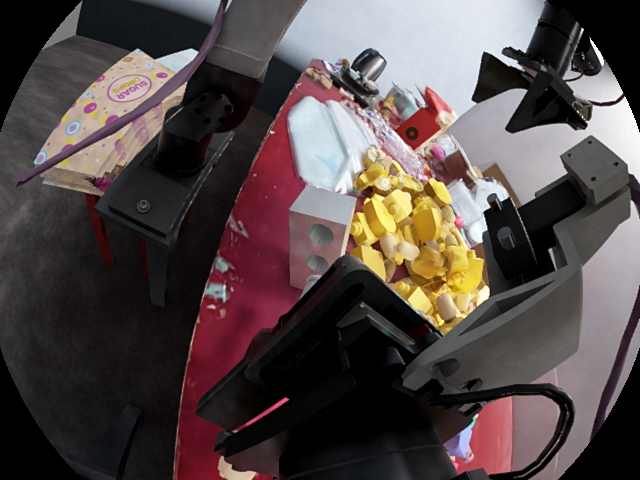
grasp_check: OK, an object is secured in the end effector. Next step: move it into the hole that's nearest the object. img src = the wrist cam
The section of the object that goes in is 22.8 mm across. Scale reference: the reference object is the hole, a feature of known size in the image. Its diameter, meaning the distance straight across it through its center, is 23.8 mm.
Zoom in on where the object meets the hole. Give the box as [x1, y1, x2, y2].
[270, 220, 370, 320]
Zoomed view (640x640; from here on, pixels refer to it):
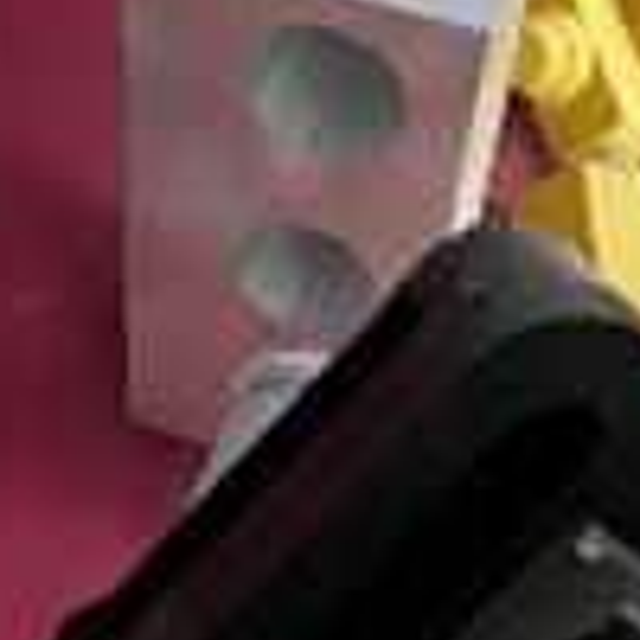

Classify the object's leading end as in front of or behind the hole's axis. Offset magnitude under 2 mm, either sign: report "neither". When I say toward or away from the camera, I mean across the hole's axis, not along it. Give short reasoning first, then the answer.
Leading end at (319, 401), hole at (303, 279)
Gap along the axis ≈ 25.6 mm
Pushed straight in, it lands at (371, 272)
Its miss has a component of 32.9 px toward the viewer
Scale that way ≈ 4.24 px/mm
Offset = 32.9 / 4.24 = 7.8 mm
=> in front

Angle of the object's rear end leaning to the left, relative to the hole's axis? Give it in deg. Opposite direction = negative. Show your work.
Leading end at (319, 401)
10 mm back along its center line: (295, 456)
If it were straight, that would be at (296, 457)
The difference has a component of 0.7 px to the left
At about 7.42 px/mm, that's 0.7 / 7.42 = 0.1 mm
Its rear end leans asin(0.1 / 10) = 1° that way, so its leading end points to the right
=> 1
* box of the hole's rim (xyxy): [230, 222, 378, 332]
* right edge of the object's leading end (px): (396, 434)
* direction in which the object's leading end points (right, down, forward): [0.31, -0.63, 0.71]
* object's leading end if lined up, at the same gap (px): (247, 405)
